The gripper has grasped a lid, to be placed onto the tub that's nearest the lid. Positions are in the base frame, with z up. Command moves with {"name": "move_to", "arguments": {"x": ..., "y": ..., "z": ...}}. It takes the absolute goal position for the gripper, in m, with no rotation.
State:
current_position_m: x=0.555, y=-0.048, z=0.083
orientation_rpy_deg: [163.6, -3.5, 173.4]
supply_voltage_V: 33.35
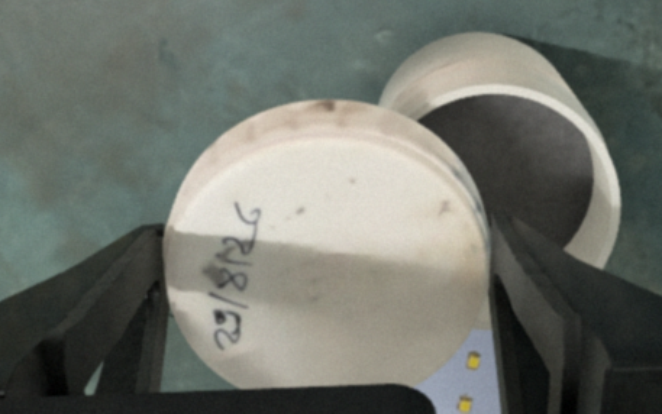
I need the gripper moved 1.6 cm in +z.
{"name": "move_to", "arguments": {"x": 0.555, "y": -0.048, "z": 0.099}}
